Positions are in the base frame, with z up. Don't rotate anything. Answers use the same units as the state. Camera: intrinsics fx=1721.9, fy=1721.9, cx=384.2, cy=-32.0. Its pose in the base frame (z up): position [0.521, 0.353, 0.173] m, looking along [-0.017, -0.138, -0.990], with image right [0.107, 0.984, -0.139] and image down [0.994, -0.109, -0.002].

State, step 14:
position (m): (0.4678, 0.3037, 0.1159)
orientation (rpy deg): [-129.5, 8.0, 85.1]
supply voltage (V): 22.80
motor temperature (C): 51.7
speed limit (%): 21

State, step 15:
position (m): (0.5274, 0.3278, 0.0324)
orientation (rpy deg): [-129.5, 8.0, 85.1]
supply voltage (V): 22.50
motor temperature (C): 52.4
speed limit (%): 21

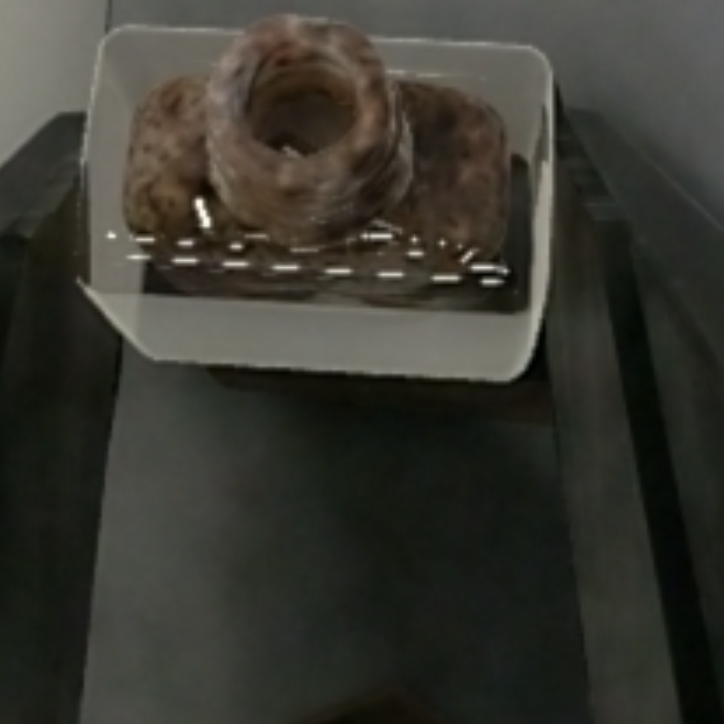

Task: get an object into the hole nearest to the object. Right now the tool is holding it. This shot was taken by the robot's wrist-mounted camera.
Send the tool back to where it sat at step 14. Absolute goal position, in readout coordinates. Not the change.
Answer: (0.4678, 0.3037, 0.1159)
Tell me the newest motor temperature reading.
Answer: 52.4 C
